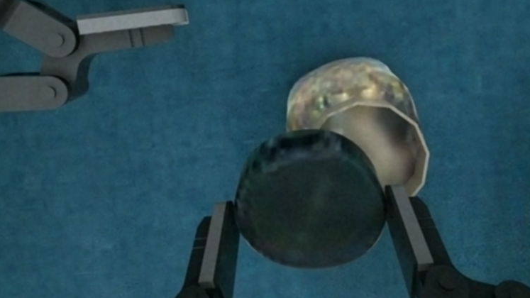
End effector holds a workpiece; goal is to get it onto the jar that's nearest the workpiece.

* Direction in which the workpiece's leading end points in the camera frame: [0.01, -0.42, 0.91]
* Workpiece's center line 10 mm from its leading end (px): (310, 208)
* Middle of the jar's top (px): (365, 162)
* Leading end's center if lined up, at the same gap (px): (372, 175)
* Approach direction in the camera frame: [0.05, -0.16, 0.99]
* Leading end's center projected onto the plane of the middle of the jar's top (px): (308, 178)
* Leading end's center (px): (309, 192)
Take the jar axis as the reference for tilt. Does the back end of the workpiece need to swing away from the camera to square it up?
No
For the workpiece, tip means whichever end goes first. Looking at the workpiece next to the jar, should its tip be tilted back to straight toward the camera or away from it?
Its tip should be tilted back away from the camera.
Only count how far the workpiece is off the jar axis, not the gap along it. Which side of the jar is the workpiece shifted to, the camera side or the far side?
The far side, 0.8 mm.
